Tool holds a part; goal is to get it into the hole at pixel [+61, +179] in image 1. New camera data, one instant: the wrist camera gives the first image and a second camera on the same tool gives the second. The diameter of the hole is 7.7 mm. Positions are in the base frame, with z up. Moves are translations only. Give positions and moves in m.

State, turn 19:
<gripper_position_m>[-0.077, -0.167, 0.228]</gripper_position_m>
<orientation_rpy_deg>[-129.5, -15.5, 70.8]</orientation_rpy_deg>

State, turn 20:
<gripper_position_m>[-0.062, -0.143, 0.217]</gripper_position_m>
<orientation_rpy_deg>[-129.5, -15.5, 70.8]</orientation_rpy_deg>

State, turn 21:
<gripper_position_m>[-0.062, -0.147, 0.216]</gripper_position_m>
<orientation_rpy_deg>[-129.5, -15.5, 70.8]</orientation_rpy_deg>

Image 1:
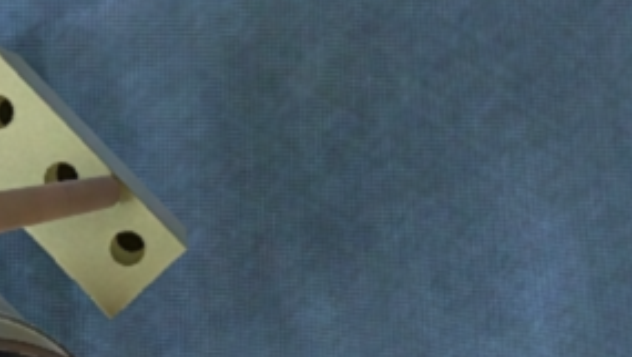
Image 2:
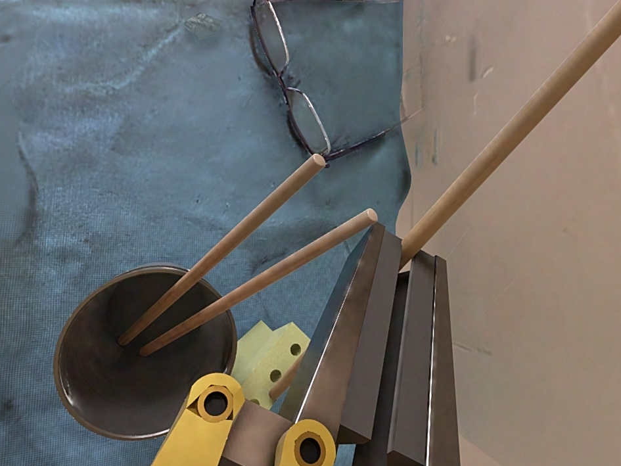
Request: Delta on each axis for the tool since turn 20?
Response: [0.000, -0.004, -0.001]
